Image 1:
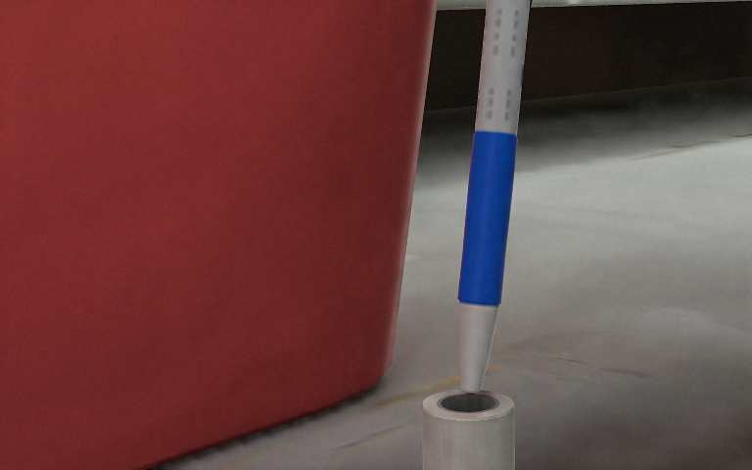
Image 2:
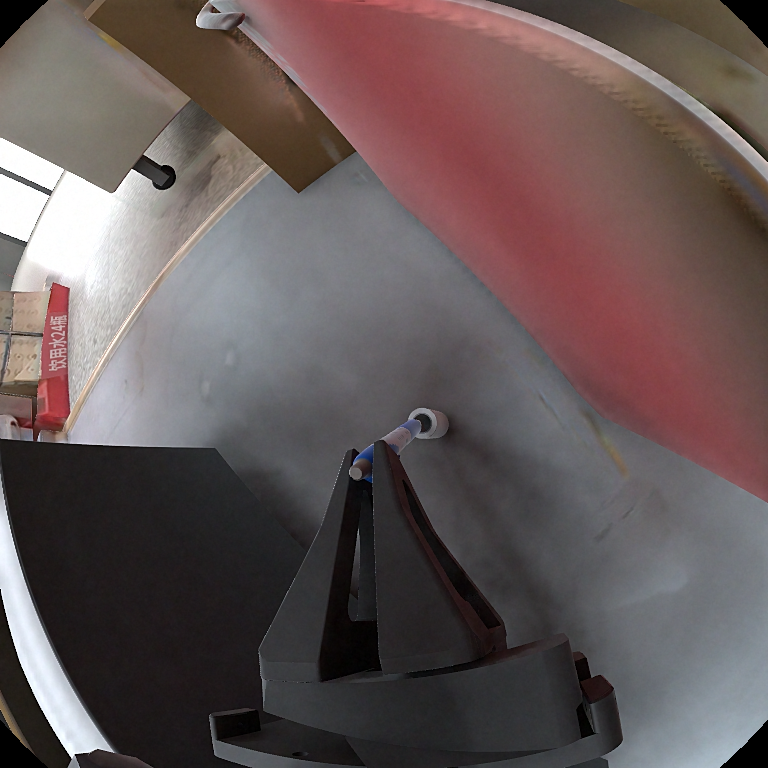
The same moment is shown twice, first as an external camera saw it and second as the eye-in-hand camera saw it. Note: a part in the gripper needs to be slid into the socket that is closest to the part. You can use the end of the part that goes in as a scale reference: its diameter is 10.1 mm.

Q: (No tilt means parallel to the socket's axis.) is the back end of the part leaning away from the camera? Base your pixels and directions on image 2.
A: no
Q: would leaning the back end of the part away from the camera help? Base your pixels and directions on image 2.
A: yes
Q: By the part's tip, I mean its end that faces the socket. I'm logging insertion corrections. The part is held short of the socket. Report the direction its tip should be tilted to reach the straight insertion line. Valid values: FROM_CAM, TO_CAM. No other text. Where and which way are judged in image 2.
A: TO_CAM
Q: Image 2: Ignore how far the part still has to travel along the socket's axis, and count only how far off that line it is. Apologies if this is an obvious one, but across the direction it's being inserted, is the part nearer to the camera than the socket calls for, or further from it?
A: further
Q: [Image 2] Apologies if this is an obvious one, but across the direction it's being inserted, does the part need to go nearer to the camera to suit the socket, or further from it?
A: nearer
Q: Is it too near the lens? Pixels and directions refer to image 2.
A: No
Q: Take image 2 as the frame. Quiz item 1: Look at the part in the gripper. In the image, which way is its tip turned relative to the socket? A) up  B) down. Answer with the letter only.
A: A
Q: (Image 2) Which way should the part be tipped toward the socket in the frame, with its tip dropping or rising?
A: dropping
